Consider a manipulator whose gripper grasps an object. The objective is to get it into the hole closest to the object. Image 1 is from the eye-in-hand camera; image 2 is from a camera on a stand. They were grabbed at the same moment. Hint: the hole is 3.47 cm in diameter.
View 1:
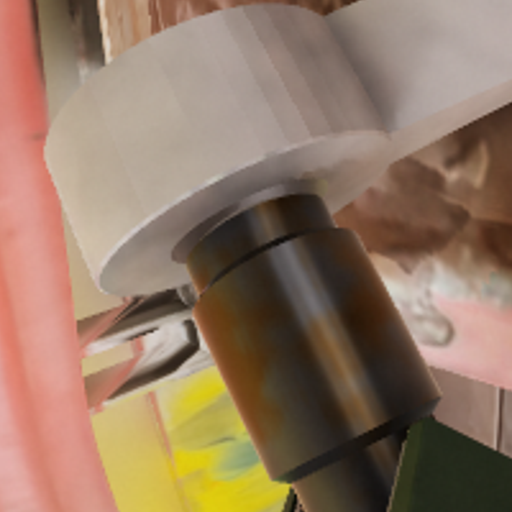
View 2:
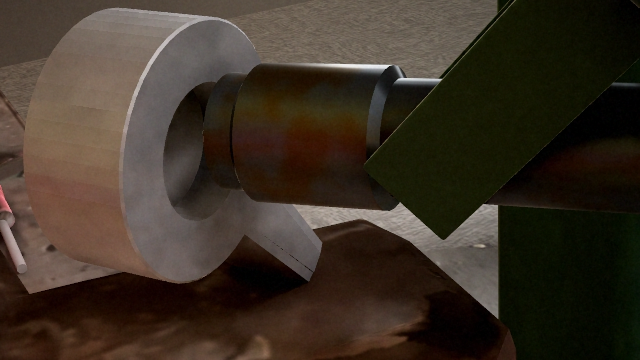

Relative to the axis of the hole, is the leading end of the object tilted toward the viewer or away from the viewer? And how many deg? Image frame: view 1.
Away, 6.8°

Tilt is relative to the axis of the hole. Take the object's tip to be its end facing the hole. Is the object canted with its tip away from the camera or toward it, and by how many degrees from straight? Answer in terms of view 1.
Tip away from the camera, 6.8°

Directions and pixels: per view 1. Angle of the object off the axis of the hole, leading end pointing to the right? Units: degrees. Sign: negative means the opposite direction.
-0.9

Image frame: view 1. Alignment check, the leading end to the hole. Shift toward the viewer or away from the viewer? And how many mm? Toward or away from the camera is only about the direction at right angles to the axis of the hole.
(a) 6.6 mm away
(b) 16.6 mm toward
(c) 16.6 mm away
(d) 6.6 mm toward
a

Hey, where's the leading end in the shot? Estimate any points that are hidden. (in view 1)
(251, 228)

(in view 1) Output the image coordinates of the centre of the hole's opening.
(250, 222)

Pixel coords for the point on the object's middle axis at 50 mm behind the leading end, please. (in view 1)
(372, 469)

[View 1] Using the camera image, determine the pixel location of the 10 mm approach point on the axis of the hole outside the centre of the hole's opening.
(271, 266)

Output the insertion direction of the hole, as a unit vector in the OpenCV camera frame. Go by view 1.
[-0.43, -0.90, 0.09]

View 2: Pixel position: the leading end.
(224, 130)

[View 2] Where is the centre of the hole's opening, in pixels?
(204, 151)

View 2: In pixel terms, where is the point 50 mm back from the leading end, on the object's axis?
(416, 139)

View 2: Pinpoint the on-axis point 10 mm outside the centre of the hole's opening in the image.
(239, 157)

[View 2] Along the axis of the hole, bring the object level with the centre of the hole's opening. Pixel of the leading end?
(214, 129)

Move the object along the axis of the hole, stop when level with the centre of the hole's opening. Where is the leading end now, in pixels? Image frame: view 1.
(245, 215)

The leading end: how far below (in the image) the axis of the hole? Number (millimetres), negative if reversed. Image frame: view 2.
-5.9

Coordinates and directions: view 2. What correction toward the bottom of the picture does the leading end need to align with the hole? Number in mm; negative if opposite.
5.9
